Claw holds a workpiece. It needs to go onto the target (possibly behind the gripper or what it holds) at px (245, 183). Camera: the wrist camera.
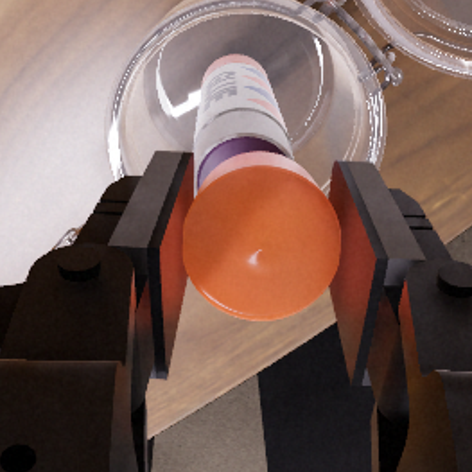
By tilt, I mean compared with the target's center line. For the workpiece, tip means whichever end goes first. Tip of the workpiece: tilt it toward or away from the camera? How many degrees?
Toward, 15°
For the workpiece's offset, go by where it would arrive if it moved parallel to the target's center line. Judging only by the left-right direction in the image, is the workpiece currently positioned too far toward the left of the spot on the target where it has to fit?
No
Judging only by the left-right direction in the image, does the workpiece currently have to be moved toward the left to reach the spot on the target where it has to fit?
Yes
